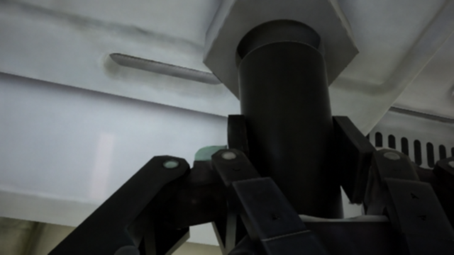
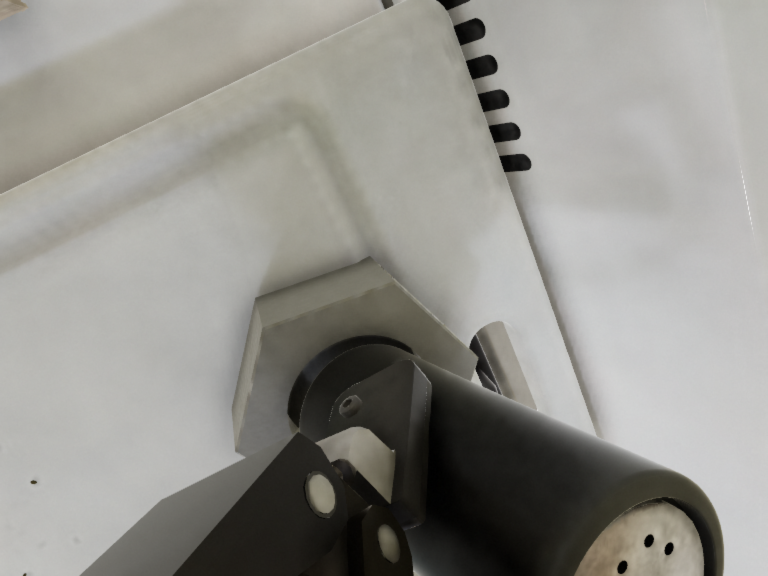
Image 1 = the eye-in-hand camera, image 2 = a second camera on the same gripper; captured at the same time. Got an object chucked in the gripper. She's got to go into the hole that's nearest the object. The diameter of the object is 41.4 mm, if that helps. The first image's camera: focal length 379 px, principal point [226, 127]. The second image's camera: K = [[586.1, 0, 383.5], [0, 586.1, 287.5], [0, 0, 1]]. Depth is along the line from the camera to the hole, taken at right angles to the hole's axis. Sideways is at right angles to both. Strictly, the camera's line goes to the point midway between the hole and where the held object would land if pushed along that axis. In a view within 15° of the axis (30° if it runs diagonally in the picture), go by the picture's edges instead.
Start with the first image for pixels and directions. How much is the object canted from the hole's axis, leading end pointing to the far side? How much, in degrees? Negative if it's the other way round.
-14.5
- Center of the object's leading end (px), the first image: [280, 66]
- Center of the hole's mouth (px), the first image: [279, 58]
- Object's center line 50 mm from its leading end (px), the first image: [289, 164]
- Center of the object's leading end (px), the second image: [367, 414]
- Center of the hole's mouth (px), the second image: [362, 404]
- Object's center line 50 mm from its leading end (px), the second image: [466, 486]
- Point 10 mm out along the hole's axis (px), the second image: [370, 421]
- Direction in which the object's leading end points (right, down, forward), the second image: [-0.43, -0.11, 0.89]
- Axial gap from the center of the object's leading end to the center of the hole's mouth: 7 mm
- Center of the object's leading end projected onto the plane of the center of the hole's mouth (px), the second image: [361, 403]
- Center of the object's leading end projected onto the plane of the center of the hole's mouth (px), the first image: [280, 58]
